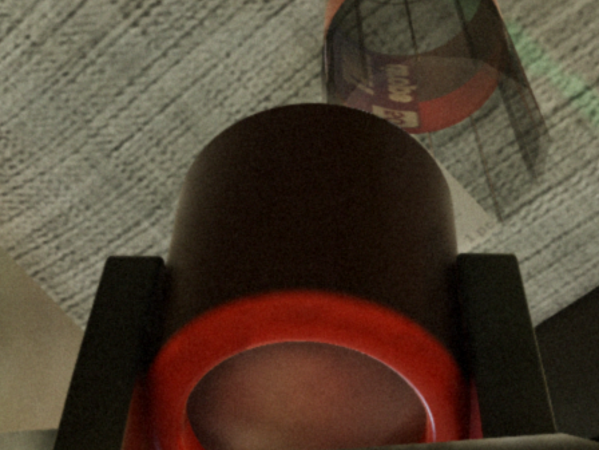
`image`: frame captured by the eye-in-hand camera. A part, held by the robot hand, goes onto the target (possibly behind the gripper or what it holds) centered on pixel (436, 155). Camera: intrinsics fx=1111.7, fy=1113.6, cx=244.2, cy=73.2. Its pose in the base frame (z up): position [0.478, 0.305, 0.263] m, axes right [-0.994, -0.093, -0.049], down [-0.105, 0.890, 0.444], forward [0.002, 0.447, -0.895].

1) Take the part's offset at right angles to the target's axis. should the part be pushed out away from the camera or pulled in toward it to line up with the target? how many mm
pulled in toward the camera, 1.4 mm
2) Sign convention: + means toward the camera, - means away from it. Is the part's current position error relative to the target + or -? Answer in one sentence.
The error is -.
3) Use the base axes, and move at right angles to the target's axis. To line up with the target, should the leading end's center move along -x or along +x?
-x
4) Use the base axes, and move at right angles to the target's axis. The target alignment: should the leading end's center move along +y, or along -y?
-y
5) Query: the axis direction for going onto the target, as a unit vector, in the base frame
[0.00, 0.00, -1.00]
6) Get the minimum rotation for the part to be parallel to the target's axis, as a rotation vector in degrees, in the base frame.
[4, -1, 0]
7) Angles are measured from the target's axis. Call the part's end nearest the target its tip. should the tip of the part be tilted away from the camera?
yes
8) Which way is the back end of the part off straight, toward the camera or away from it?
Away from the camera, by 3°.
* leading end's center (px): (314, 220)
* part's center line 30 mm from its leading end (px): (312, 378)
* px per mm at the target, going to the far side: 5.9
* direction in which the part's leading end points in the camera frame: [0.06, -0.50, 0.87]
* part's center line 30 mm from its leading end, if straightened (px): (316, 367)
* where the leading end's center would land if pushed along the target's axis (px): (314, 175)
